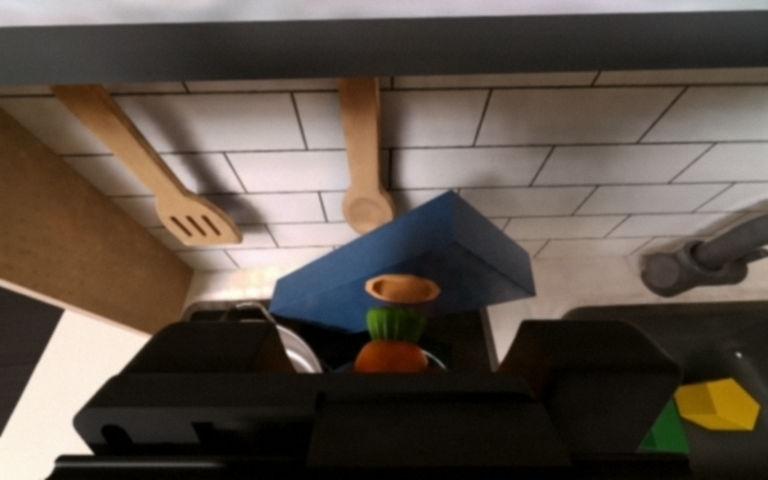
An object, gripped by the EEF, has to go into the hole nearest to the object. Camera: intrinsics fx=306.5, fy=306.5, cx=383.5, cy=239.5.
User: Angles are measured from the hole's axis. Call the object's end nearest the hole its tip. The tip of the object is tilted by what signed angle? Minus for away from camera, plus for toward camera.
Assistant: +5°

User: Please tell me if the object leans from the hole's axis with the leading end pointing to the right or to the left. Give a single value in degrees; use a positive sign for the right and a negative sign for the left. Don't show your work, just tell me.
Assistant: +1

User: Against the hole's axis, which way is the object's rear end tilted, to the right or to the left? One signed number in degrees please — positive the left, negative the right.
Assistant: +1

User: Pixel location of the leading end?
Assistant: [396, 307]

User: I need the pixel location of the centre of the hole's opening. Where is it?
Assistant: [402, 290]

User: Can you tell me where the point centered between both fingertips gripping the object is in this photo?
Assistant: [387, 367]

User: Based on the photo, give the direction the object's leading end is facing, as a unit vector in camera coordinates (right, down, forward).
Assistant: [0.09, -0.90, 0.43]

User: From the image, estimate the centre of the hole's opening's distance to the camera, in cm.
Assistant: 17.1 cm

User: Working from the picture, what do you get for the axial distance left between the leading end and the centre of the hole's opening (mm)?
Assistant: 10.3 mm

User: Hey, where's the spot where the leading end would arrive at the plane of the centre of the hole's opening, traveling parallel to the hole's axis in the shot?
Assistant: [398, 288]
